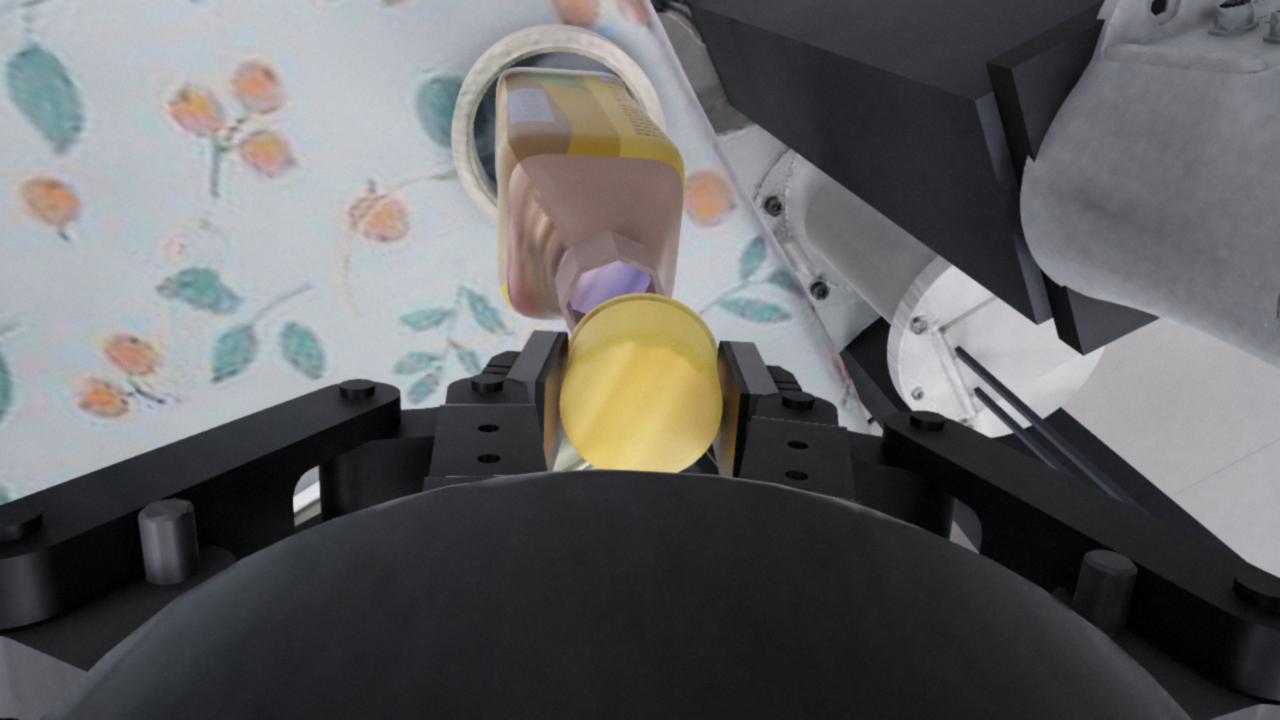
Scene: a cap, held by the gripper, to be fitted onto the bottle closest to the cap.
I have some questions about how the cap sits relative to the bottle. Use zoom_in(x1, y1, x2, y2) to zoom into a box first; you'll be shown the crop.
zoom_in(480, 160, 790, 470)
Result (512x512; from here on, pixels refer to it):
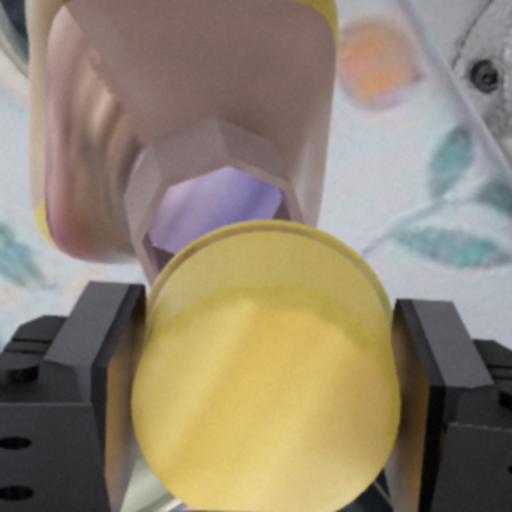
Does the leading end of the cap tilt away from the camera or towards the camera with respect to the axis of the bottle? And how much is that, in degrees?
Away, 7°
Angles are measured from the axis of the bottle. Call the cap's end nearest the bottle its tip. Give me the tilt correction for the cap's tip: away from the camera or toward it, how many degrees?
Toward the camera, 7°
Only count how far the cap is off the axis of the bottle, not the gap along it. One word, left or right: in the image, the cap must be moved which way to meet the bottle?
left
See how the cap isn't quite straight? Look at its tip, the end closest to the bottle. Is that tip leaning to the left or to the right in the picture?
Right
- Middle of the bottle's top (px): (223, 243)
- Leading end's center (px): (267, 340)
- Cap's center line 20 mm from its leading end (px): (265, 408)
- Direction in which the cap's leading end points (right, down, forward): [0.02, -0.38, 0.93]
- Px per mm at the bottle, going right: 6.8
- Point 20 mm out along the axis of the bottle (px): (241, 300)
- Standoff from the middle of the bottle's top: 32.3 mm
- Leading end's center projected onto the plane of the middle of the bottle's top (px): (234, 242)
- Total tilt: 11°
